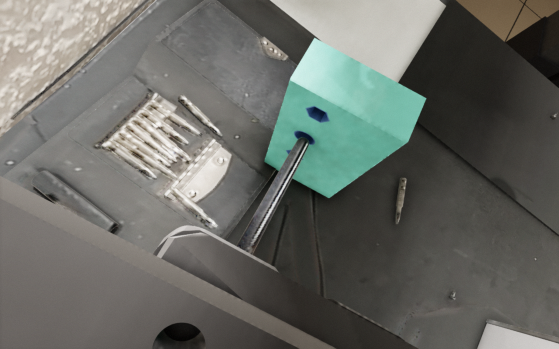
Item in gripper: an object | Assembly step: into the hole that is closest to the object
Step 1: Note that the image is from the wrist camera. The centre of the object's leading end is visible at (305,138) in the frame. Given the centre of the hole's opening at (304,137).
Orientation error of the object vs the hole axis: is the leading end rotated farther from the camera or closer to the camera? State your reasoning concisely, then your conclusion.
Leading end at (305,138)
30 mm back along its center line: (271,199)
If it were straight, that would be at (272,199)
The difference has a component of 1.1 px farther from the camera
At about 0.58 px/mm, that's 1.1 / 0.58 = 1.9 mm
Its tail end leans asin(1.9 / 30) = 4° that way, so its leading end points closer to the camera
So: Closer

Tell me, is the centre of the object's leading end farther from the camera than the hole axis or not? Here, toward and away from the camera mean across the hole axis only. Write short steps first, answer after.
Leading end at (305,138), hole at (304,137)
Gap along the axis ≈ 1.8 mm
Pushed straight in, it lands at (307,134)
Its miss has a component of 4.2 px closer to the camera
Scale that way ≈ 1.02 px/mm
Offset = 4.2 / 1.02 = 4.1 mm
So: No

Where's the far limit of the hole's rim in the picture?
(302,141)

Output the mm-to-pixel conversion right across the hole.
2.3

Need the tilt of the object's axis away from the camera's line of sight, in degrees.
68°

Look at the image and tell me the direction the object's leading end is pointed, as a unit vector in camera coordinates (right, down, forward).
[0.47, -0.85, 0.25]
